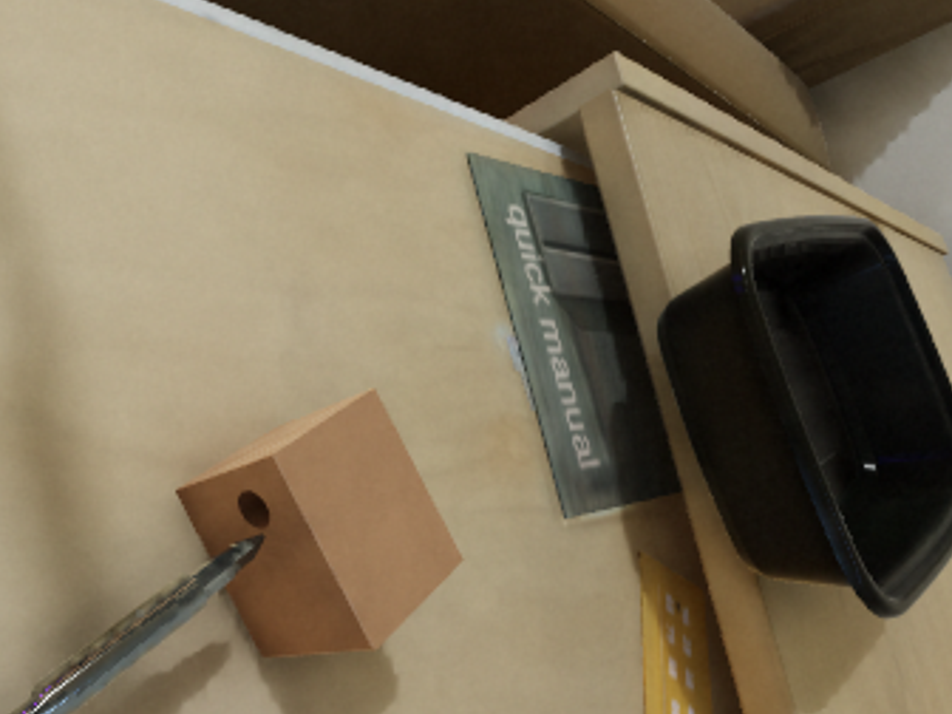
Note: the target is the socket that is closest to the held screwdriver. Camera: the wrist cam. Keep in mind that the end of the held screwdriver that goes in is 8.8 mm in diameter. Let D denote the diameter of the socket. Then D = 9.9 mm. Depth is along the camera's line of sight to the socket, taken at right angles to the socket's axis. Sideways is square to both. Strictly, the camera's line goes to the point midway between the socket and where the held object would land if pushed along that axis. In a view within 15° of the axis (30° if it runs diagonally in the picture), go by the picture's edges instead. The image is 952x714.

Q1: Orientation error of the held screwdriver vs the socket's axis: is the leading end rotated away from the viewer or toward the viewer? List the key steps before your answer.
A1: If it were straight, the held screwdriver would be seen about 53° from end-on
It's seen about 58° from end-on
Its back end leans 58 - 53 = 5° away from the viewer, so its leading end points toward the viewer
=> toward
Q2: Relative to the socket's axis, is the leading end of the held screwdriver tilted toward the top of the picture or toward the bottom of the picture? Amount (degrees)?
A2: 1° up
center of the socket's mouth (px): [253, 509]
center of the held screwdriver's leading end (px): [263, 536]
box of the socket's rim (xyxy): [238, 490, 270, 528]
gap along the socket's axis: 4.4 mm
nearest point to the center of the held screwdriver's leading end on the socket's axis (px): [241, 518]
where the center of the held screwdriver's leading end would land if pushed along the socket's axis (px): [275, 527]
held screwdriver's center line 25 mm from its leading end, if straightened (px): [186, 593]
